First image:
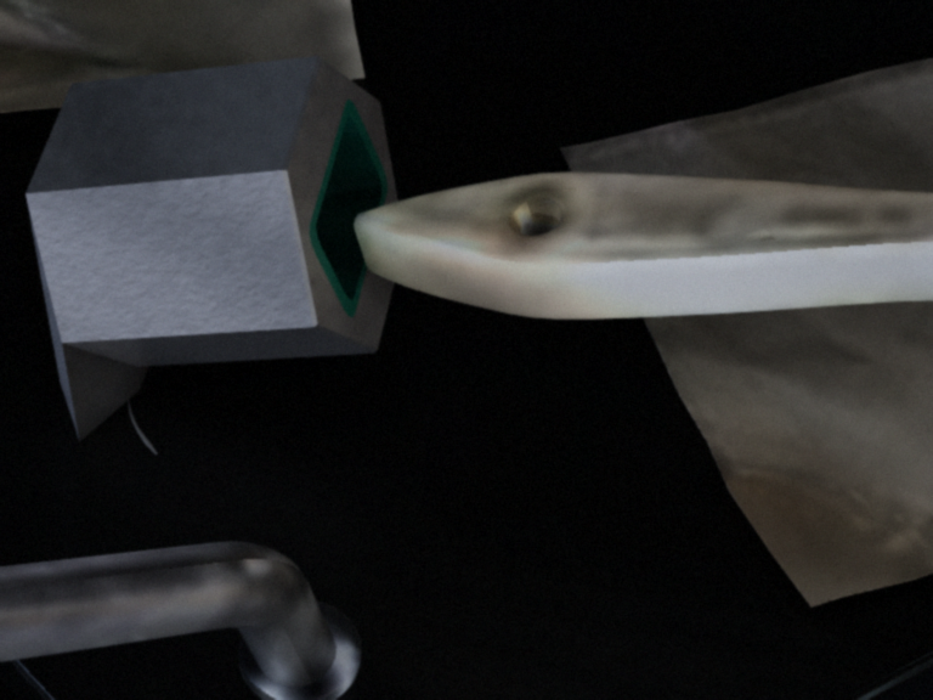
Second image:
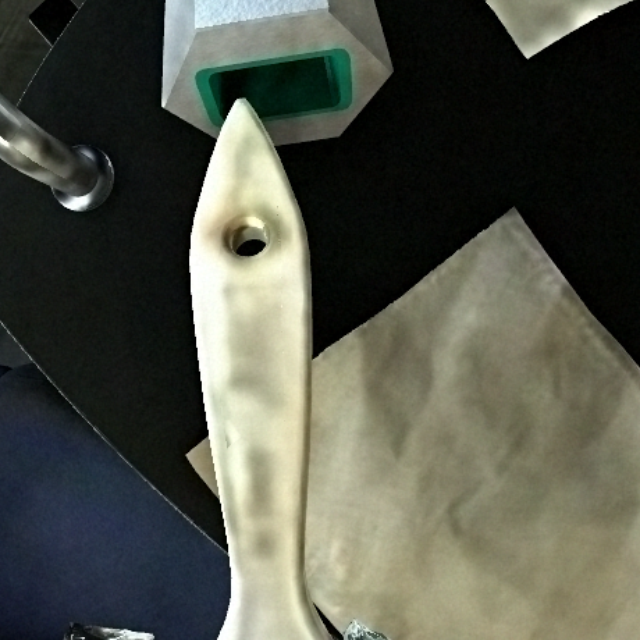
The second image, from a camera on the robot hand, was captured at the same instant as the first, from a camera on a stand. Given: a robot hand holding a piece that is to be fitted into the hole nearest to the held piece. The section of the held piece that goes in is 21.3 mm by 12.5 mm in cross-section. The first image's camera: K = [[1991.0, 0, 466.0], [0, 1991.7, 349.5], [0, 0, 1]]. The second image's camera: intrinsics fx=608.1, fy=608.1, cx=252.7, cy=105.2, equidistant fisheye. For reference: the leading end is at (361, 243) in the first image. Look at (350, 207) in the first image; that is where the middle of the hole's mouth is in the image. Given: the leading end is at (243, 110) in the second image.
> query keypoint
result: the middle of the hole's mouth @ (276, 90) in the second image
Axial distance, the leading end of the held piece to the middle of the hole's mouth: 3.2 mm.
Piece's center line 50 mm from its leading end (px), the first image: (678, 244)
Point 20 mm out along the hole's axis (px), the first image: (469, 197)
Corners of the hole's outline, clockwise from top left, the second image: (205, 74), (337, 54), (341, 105), (223, 123)
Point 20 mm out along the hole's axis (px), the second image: (286, 174)
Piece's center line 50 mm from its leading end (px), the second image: (258, 358)
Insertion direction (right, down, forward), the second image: [-0.07, -0.80, 0.59]
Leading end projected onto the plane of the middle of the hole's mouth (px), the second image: (242, 98)
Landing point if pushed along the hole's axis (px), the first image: (342, 245)
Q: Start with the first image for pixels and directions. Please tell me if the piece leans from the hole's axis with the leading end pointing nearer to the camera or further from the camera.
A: Nearer
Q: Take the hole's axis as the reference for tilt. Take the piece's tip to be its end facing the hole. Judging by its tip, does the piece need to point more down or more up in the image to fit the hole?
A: down
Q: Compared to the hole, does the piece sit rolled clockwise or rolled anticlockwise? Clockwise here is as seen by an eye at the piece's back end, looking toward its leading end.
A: Clockwise
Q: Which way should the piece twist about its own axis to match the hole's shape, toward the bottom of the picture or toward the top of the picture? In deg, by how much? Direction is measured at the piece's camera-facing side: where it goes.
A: Down, 3°
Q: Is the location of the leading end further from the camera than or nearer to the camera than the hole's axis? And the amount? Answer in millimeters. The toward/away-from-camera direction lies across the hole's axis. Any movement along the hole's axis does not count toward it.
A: Nearer, 5 mm
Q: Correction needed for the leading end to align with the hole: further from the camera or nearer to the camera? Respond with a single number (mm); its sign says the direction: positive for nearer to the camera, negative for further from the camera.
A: -5
